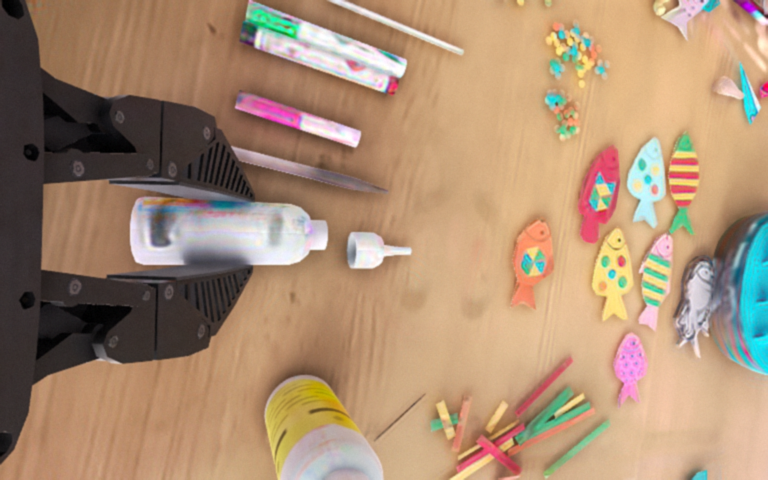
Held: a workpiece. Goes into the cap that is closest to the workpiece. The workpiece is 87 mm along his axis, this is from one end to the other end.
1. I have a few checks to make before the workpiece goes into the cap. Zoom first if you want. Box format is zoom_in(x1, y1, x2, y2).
zoom_in(190, 120, 390, 320)
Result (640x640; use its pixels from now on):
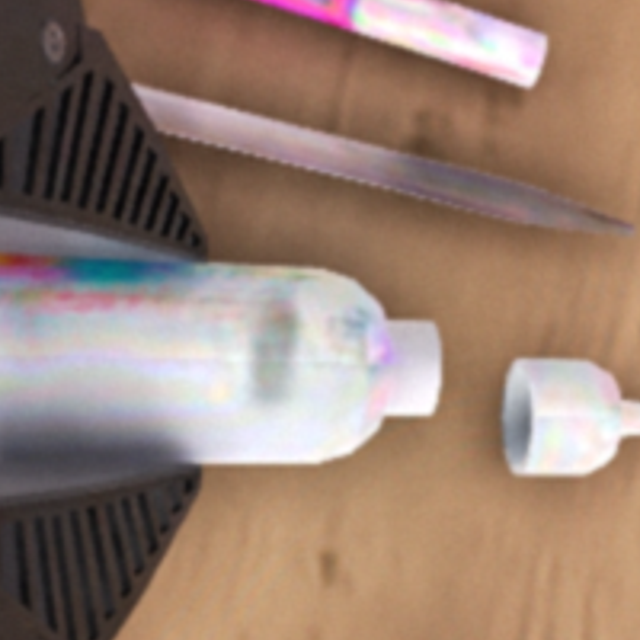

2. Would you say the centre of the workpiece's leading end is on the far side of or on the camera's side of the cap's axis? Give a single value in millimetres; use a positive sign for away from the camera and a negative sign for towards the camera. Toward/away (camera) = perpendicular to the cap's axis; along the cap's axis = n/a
-2.0

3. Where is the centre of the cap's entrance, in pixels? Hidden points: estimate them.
(517, 416)

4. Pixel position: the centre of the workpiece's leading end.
(429, 368)

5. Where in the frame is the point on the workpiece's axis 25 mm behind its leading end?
(274, 364)

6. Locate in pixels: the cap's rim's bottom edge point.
(516, 466)

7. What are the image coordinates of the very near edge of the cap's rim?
(532, 417)

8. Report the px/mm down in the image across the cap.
5.9

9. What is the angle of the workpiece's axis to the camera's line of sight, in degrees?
77

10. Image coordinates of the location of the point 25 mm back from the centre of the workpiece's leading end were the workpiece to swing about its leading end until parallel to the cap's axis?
(274, 364)

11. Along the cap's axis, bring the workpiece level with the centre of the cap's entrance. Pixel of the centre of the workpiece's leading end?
(522, 371)

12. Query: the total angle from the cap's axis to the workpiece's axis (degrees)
0
